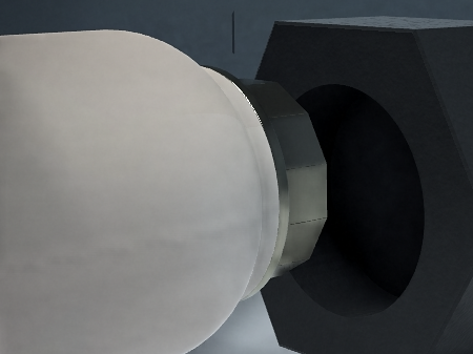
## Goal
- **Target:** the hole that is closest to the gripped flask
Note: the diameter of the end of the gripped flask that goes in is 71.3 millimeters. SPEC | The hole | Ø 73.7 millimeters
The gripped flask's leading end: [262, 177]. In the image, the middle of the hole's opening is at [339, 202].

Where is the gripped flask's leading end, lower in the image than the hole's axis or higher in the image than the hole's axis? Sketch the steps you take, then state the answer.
Leading end at [262, 177], hole at [339, 202]
Gap along the axis ≈ 31.2 mm
Pushed straight in, it lands at [341, 165]
Its miss has a component of 36.3 px up in the image
Scale that way ≈ 3.21 px/mm
Offset = 36.3 / 3.21 = 11.3 mm
So: Higher
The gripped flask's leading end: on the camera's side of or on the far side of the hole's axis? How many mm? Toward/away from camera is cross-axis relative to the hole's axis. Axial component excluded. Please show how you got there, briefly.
Leading end at [262, 177], hole at [339, 202]
Gap along the axis ≈ 31.2 mm
Pushed straight in, it lands at [341, 165]
Its miss has a component of 7.5 px towards the camera
Scale that way ≈ 2.12 px/mm
Offset = 7.5 / 2.12 = 3.5 mm
So: 3.5 mm to the camera's side
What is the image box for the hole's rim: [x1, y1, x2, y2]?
[265, 84, 424, 317]
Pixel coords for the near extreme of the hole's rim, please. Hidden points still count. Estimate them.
[422, 190]
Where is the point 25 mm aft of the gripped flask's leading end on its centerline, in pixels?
[192, 188]
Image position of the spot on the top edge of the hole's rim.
[320, 85]
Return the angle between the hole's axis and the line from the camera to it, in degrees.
49
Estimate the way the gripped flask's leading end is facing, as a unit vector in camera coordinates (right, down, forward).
[0.74, -0.17, 0.65]
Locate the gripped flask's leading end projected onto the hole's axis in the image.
[261, 216]
